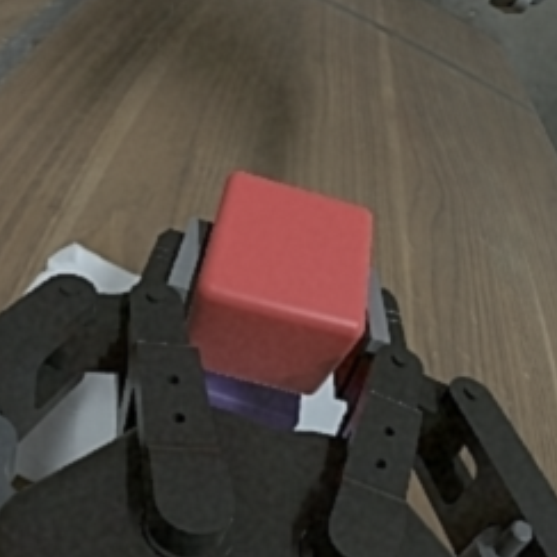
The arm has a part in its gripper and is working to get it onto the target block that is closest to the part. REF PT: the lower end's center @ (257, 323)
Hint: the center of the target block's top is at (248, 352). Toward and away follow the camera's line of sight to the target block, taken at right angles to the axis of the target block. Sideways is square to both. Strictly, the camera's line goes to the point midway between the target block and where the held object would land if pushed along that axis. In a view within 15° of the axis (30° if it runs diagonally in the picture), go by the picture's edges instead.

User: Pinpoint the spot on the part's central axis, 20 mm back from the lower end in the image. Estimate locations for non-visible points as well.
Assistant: (273, 289)
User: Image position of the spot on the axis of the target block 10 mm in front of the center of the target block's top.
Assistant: (260, 335)
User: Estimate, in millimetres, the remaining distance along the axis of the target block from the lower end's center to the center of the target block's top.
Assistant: 14.5 mm
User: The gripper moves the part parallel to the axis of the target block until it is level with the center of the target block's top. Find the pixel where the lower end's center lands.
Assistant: (239, 349)
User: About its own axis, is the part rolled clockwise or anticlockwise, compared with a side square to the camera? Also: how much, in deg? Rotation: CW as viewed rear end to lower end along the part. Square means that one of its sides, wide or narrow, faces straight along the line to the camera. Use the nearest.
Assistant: 12° anticlockwise
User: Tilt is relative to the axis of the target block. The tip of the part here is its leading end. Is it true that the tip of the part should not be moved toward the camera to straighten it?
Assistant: No
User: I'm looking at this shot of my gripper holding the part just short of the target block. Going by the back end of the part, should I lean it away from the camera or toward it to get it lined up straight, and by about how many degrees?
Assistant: Away from the camera, 13°
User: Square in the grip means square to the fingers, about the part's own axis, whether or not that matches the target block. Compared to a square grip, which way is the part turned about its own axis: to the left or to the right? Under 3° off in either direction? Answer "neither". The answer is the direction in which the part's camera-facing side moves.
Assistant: neither
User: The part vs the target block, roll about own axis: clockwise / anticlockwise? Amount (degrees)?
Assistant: 0°
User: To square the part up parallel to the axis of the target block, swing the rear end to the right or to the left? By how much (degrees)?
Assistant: 5° right
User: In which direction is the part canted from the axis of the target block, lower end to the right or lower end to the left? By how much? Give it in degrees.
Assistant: 5° right
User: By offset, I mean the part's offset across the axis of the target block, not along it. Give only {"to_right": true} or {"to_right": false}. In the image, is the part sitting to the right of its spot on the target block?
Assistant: {"to_right": false}
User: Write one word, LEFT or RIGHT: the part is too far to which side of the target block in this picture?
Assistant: LEFT
